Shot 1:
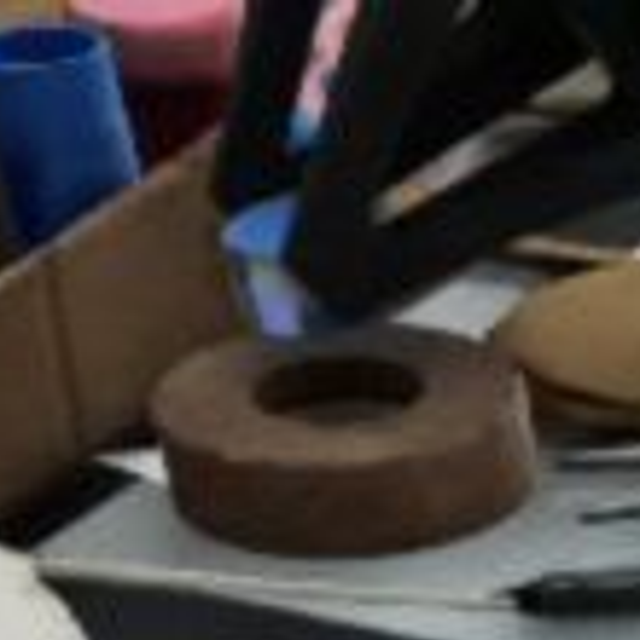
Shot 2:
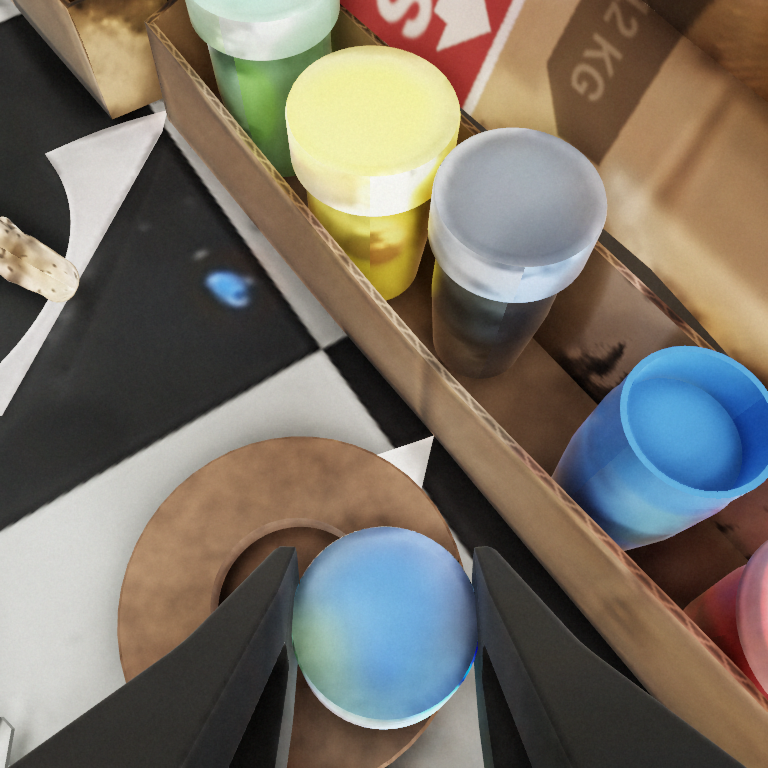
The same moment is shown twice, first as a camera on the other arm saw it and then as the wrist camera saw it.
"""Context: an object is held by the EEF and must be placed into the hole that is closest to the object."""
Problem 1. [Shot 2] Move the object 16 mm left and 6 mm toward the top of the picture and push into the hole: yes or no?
No. Swing the object's back end 6° toward the bottom of the picture, pivoting on its lower end. Then make that move, and slide it straight in.
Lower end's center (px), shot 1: [326, 299]
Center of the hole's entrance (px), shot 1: [338, 389]
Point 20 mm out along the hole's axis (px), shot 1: [314, 258]
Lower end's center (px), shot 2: [383, 633]
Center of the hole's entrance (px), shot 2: [294, 599]
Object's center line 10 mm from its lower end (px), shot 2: [385, 619]
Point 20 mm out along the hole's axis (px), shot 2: [282, 581]
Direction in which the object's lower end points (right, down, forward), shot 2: [-0.03, 0.50, 0.87]
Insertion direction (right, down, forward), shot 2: [-0.02, 0.41, 0.91]
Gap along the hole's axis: 8 mm
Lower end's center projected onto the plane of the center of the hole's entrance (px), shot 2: [382, 637]
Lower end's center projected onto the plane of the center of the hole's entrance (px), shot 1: [335, 351]
